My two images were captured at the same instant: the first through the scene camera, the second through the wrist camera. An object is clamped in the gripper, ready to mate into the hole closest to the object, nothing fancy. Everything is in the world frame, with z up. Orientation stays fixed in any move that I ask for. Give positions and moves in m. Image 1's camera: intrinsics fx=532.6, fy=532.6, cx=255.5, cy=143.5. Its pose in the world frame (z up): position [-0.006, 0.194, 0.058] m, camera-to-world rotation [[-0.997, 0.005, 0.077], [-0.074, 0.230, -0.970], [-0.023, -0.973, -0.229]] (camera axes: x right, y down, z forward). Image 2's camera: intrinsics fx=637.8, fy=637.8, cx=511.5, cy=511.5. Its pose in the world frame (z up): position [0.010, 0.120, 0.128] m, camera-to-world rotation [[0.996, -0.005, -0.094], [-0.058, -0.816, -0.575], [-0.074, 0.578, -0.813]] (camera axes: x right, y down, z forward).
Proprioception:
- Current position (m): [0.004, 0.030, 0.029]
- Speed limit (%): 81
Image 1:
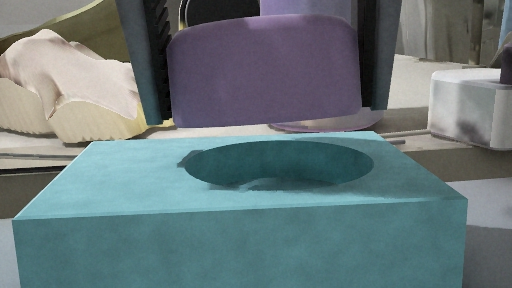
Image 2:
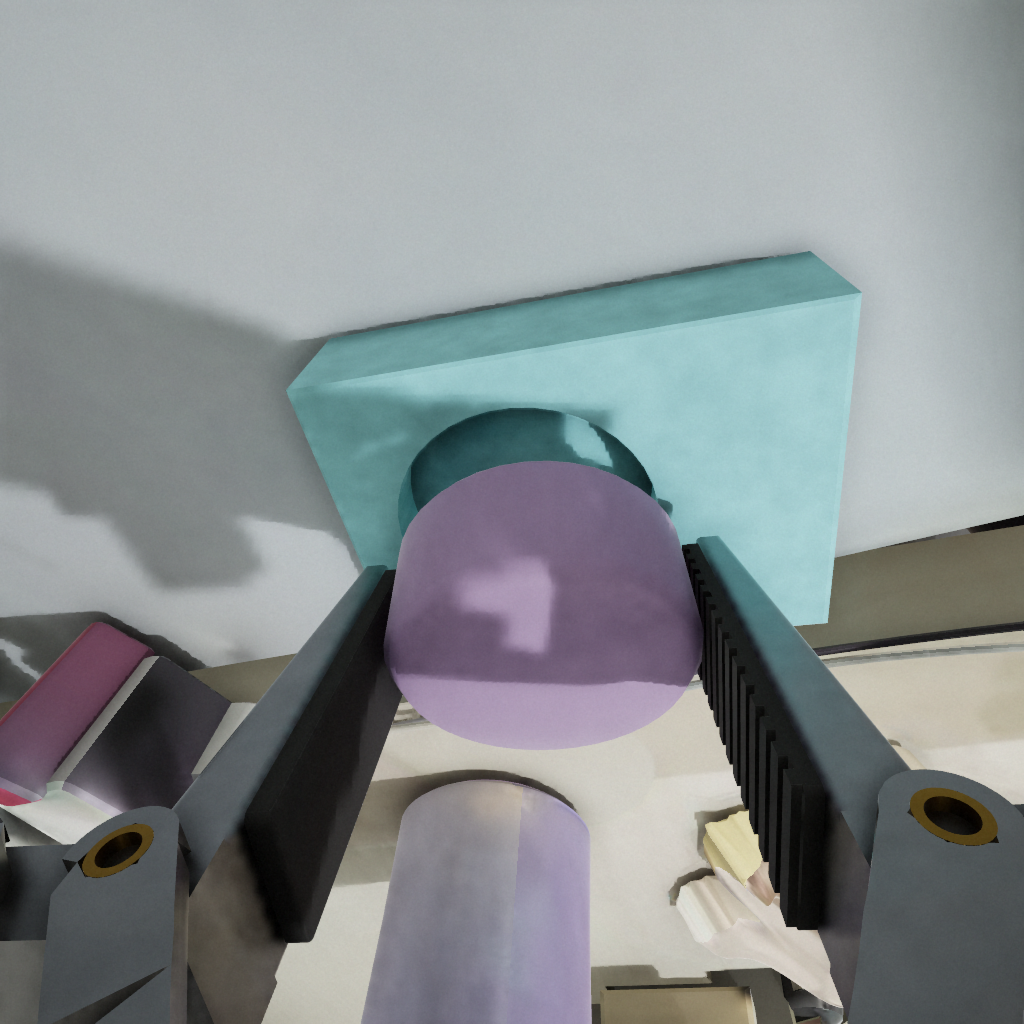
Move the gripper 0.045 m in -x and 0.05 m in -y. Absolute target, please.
[-0.041, -0.020, 0.029]
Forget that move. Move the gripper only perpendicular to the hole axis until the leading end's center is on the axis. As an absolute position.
[0.001, 0.030, 0.029]
